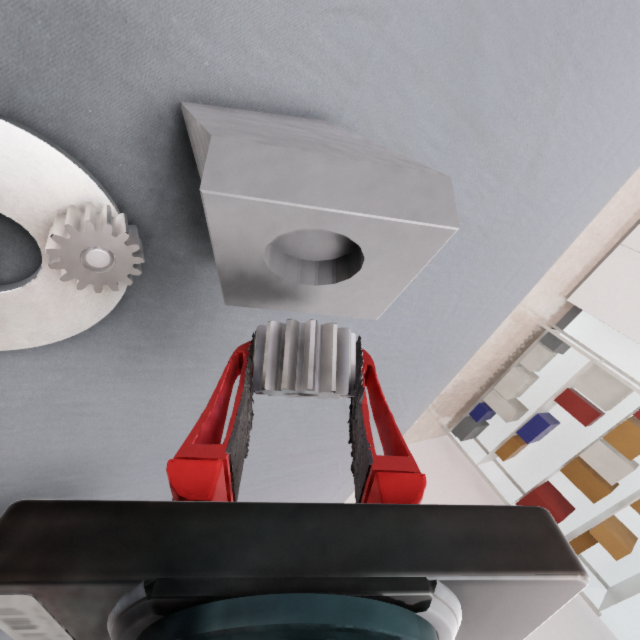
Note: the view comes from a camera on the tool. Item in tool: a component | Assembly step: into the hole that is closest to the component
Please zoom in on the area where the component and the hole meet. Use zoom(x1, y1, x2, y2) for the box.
zoom(220, 180, 470, 430)
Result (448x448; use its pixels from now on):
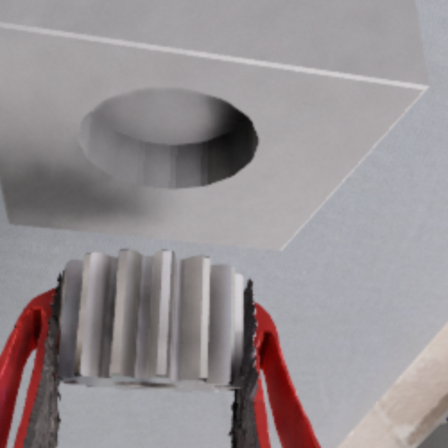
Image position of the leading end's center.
(153, 275)
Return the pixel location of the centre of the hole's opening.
(168, 145)
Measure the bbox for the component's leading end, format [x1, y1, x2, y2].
[63, 248, 243, 295]
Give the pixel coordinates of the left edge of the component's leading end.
(63, 270)
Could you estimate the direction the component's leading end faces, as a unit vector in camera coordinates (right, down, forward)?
[0.04, -0.95, 0.30]
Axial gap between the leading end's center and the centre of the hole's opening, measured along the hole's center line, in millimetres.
35 mm
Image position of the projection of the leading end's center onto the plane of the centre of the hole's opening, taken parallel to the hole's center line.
(159, 150)
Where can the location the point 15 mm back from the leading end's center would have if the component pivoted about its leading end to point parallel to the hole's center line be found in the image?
(150, 337)
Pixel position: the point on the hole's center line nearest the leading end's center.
(163, 272)
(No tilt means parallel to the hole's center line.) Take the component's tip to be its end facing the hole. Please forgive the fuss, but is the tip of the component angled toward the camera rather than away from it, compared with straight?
Yes
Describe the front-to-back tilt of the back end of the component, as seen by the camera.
Leaning away from the camera
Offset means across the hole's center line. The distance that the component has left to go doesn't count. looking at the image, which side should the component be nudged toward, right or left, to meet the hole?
right
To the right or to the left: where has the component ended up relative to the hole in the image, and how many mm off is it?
To the left, 2 mm
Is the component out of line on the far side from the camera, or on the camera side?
On the far side from the camera, 3 mm.
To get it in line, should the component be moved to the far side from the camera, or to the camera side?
To the camera side, 3 mm.
